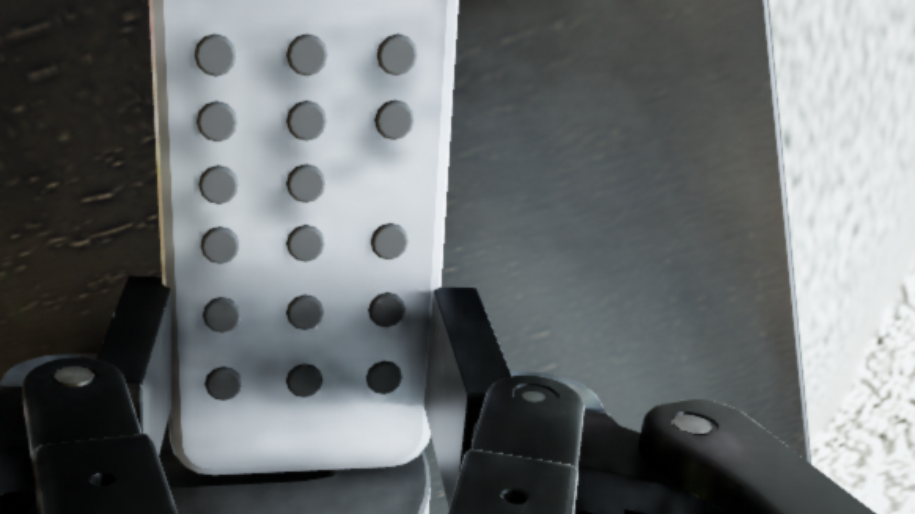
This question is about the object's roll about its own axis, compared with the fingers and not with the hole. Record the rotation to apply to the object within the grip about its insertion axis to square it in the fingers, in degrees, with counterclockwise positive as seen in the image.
-5°

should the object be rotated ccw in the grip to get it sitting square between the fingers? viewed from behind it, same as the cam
no

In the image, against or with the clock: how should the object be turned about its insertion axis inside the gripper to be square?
with the clock

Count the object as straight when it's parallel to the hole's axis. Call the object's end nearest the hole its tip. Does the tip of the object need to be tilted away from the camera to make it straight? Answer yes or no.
yes

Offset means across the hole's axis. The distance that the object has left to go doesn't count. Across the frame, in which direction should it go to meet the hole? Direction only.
left

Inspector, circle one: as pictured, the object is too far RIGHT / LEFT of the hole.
Right
